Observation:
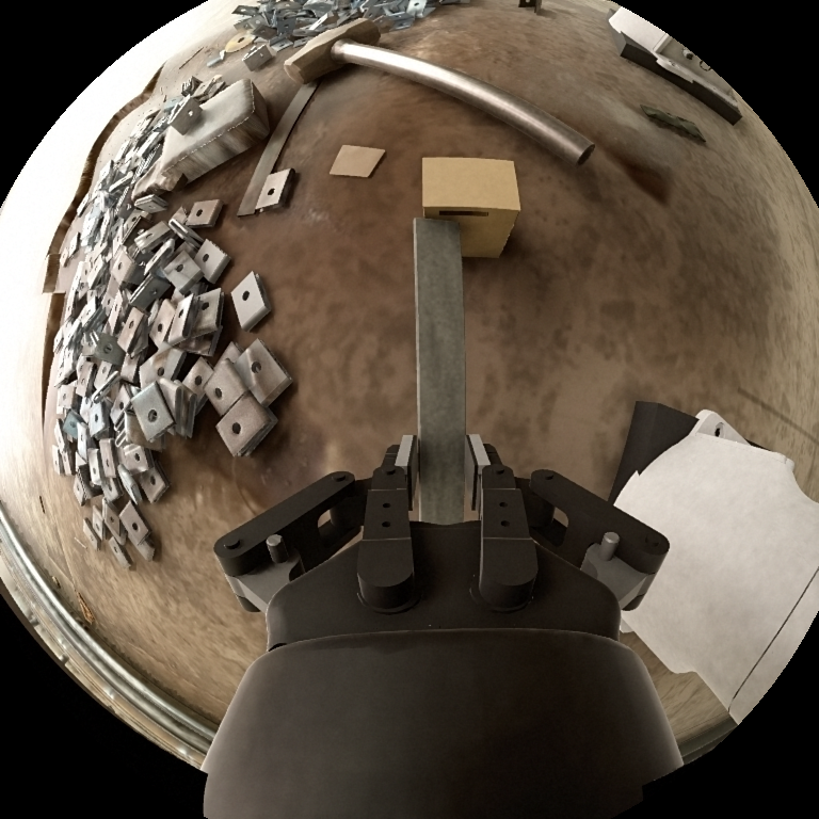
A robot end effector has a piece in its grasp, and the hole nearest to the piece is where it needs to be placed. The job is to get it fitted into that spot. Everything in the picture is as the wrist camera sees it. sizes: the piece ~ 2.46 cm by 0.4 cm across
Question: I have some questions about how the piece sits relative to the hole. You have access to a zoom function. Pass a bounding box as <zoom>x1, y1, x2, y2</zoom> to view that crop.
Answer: <zoom>320, 160, 560, 400</zoom>
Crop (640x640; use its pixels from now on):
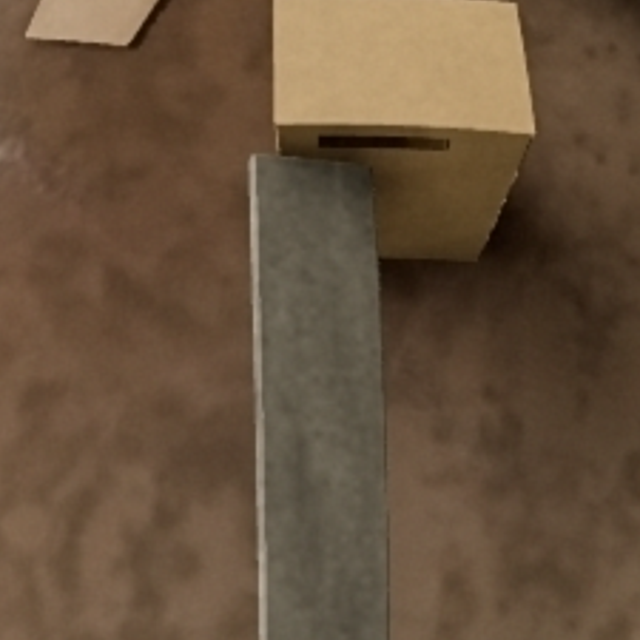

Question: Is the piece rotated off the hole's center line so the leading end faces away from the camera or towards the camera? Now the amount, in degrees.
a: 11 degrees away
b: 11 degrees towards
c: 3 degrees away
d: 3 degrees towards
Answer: d

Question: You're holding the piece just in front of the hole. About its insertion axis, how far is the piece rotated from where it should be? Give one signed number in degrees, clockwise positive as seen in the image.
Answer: +17°

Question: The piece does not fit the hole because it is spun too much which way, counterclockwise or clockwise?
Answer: clockwise

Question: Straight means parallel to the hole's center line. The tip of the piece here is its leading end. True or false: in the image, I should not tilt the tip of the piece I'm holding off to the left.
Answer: True

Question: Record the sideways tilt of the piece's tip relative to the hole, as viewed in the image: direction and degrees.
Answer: Left, 2°

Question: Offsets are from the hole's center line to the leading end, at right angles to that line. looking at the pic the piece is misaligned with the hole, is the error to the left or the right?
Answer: to the left

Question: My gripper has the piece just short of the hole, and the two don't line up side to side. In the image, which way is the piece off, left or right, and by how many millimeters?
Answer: Left, 14 mm

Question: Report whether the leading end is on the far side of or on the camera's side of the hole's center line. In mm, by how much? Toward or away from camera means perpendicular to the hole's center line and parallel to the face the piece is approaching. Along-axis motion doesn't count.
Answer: 5 mm to the far side

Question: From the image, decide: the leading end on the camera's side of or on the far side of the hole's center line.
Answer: Far side
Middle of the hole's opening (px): (384, 142)
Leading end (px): (311, 162)
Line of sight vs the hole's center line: 58 degrees
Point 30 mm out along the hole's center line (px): (389, 278)
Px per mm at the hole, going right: 5.2
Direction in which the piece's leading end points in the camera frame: [-0.02, -0.99, -0.12]
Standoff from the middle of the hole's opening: 2 mm
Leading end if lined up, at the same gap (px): (384, 149)
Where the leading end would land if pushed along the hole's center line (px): (311, 155)
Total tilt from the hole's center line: 4 degrees
